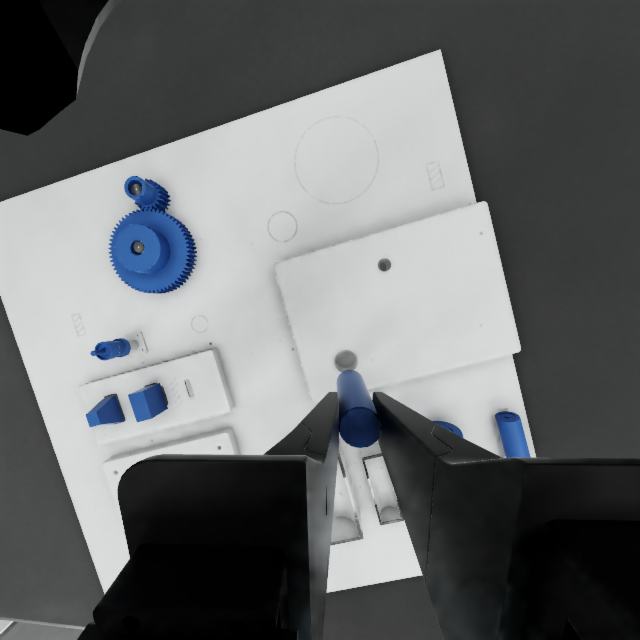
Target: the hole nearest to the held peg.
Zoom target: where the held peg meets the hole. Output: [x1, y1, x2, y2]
[280, 340, 410, 470]
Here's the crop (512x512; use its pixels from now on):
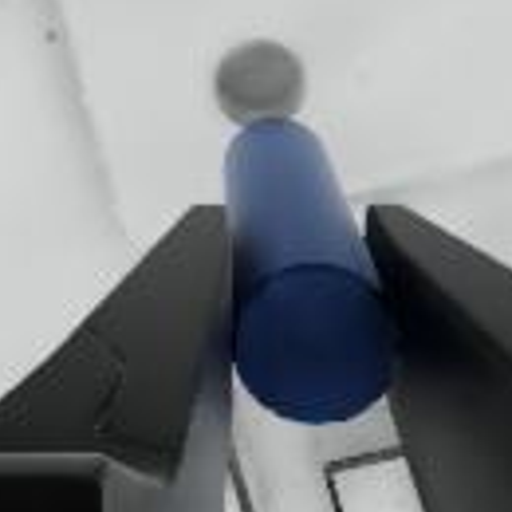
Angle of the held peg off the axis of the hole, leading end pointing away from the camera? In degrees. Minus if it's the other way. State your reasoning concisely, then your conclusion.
If it were straight, the held peg would be seen about 19° from end-on
It's seen about 19° from end-on
Its tail end leans 19 - 19 = 0°
Final answer: 0
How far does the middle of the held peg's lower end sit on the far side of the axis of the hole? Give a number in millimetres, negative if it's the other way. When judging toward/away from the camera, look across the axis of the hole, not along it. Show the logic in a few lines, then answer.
Leading end at (276, 169), hole at (259, 85)
Gap along the axis ≈ 31.1 mm
Pushed straight in, it lands at (263, 111)
Its miss has a component of 26.2 px away from the camera
Scale that way ≈ 5.39 px/mm
Offset = 26.2 / 5.39 = 4.9 mm
Final answer: +4.9
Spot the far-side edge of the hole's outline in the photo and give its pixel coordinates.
(269, 130)
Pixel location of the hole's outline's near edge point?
(249, 40)
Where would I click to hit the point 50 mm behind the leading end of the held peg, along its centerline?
(315, 345)
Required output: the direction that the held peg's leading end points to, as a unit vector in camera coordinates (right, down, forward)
[0.05, -0.06, 1.00]
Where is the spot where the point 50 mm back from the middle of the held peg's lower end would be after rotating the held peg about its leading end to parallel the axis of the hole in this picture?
(315, 349)
